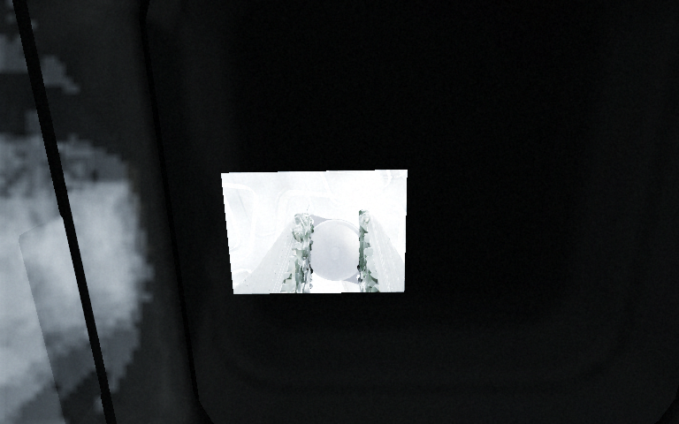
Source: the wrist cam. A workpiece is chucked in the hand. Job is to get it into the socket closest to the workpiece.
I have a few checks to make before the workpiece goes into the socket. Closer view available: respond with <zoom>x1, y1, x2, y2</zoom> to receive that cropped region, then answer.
<zoom>150, 160, 400, 410</zoom>
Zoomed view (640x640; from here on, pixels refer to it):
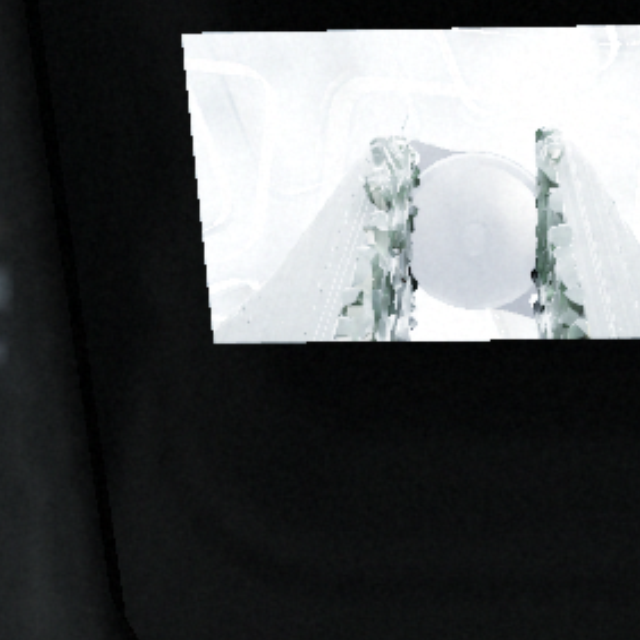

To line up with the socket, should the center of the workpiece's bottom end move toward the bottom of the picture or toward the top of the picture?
Up

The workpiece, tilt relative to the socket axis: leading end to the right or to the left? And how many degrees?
4° left

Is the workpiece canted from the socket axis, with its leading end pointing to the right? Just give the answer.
No

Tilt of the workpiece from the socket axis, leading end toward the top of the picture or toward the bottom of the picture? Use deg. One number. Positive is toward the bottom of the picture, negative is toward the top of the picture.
-8

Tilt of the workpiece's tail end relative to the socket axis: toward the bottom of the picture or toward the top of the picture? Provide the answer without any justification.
Down

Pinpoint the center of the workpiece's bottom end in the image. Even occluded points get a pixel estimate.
[475, 226]

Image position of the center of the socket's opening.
[482, 189]

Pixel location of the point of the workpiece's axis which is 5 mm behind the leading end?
[474, 233]

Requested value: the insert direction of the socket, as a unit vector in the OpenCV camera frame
[0.08, 0.05, 1.00]

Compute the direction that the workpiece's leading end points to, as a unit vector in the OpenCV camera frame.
[0.00, -0.09, 1.00]

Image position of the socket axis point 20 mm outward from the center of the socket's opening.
[467, 190]

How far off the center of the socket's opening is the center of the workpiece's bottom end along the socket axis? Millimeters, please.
Unclear from nearly end-on: about 0 to 8 mm. A look from the side would settle it.

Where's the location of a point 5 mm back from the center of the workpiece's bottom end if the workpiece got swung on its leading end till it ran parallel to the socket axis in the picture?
[471, 227]

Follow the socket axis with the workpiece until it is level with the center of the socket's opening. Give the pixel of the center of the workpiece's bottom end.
[479, 224]

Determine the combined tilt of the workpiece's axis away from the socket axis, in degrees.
9
